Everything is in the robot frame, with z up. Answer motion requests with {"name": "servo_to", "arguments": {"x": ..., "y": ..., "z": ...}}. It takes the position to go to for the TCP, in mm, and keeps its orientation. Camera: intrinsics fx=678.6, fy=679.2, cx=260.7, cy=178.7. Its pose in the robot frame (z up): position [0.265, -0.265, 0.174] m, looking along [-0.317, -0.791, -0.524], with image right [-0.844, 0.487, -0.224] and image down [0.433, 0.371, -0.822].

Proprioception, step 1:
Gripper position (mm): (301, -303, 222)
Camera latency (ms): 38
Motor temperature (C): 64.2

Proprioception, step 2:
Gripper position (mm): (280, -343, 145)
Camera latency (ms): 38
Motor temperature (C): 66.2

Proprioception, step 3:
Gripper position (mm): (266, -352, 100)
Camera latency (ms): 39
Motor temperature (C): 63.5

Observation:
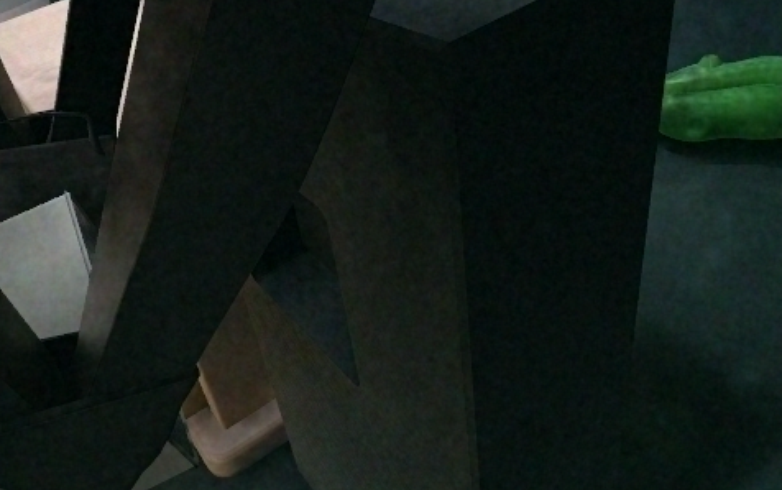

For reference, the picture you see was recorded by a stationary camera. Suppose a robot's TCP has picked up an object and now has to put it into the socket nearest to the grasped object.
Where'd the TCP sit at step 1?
(301, -303, 222)
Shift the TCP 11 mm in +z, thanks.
{"name": "servo_to", "arguments": {"x": 266, "y": -352, "z": 111}}
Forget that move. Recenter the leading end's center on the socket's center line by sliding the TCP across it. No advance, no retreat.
{"name": "servo_to", "arguments": {"x": 266, "y": -352, "z": 100}}
